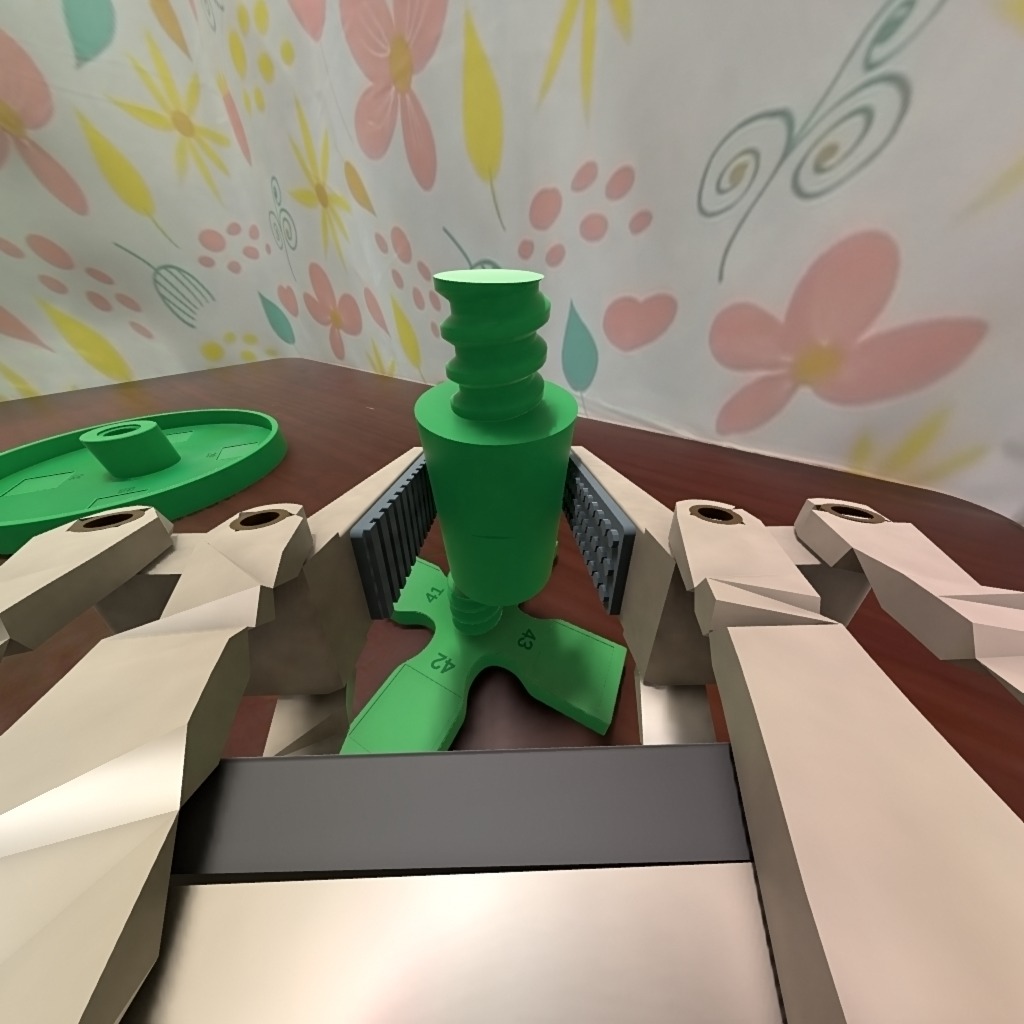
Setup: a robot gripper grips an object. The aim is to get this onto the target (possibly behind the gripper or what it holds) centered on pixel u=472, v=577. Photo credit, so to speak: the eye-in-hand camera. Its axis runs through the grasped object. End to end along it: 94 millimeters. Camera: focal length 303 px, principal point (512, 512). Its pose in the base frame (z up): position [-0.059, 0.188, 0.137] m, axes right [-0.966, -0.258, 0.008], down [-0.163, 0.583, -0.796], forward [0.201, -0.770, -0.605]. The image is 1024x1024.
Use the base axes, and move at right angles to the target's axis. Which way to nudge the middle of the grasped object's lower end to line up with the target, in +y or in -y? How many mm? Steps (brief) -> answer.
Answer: Move right ≈ -12.2 mm, along [-0.93, -0.36, 0.00]
Move away from the camera ≈ -2.0 mm, along [0.36, -0.93, 0.00]
y: -12.2 × -0.36 + -2.0 × -0.93 = 6.3 mm
=> +y, 6.3 mm
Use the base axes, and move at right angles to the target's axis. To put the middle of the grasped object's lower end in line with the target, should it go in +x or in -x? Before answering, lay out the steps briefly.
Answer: Move right ≈ -12.2 mm, along [-0.93, -0.36, 0.00]
Move away from the camera ≈ -2.0 mm, along [0.36, -0.93, 0.00]
x: -12.2 × -0.93 + -2.0 × 0.36 = 10.6 mm
=> +x
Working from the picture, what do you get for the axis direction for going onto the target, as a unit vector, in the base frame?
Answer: [0.00, 0.00, -1.00]
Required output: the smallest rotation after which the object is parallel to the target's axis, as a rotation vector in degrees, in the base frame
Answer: [6, 2, 0]
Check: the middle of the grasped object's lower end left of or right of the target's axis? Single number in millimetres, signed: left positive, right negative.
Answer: -12.2
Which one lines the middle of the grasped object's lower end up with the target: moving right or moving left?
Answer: left
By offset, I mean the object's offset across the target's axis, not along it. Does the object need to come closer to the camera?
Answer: Yes.
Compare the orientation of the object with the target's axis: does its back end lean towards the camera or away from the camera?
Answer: towards
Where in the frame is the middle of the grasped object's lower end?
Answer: (501, 559)
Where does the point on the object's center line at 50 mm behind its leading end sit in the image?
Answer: (498, 457)
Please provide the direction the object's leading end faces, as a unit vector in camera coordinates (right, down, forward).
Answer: [-0.01, 0.72, 0.69]
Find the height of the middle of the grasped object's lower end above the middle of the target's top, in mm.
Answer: 7.1 mm
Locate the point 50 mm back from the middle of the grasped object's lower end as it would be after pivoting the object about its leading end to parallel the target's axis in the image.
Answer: (499, 448)
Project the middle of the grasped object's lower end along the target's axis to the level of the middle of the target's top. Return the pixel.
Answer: (501, 571)
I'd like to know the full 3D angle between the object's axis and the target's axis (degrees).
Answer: 6 degrees
